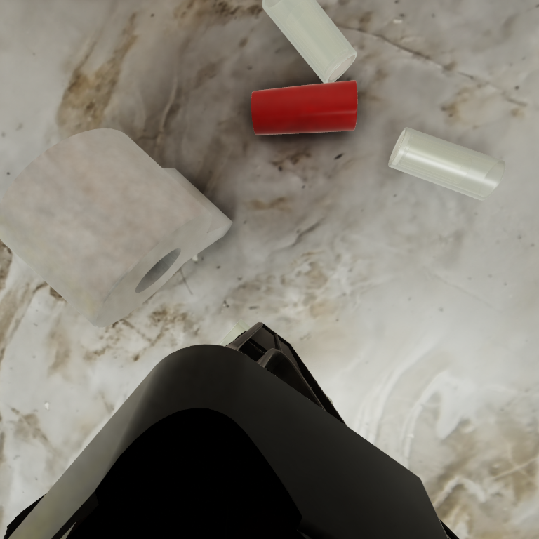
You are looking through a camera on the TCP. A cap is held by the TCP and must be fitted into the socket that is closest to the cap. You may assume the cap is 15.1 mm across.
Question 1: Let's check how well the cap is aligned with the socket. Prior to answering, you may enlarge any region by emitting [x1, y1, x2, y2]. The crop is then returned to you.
[50, 210, 260, 420]
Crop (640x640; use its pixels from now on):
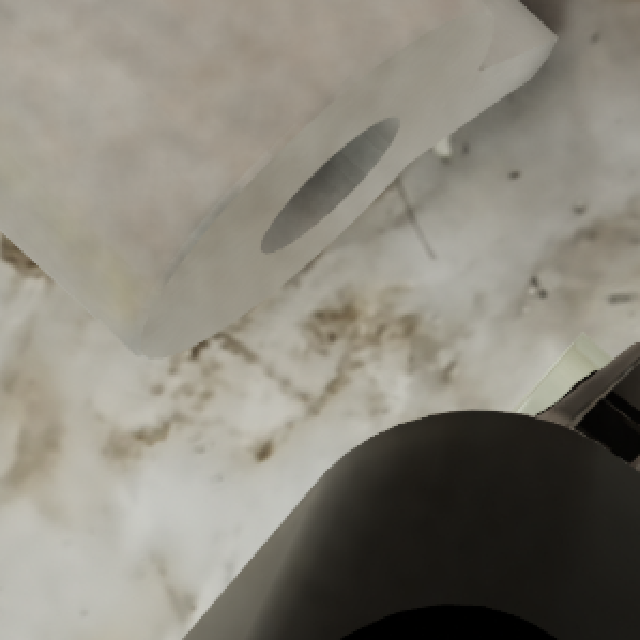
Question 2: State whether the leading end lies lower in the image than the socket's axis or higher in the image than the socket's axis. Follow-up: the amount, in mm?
lower, 1.5 mm
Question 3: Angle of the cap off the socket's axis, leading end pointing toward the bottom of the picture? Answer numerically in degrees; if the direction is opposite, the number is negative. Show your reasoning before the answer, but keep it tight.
Leading end at [531, 390]
10 mm back along its center line: [608, 458]
If it were straight, that would be at [606, 460]
The difference has a component of 2.0 px toward the top of the picture
At about 10.56 px/mm, that's 2.0 / 10.56 = 0.2 mm
Its tail end leans asin(0.2 / 10) = 1° that way, so its leading end points toward the bottom of the picture
Answer: 1
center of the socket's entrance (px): [332, 185]
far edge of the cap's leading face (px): [530, 388]
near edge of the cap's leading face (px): [532, 392]
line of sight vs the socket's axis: 78°
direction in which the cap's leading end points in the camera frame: [-0.75, -0.66, 0.01]
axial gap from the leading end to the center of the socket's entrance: 27.6 mm
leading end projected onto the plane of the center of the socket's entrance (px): [321, 196]
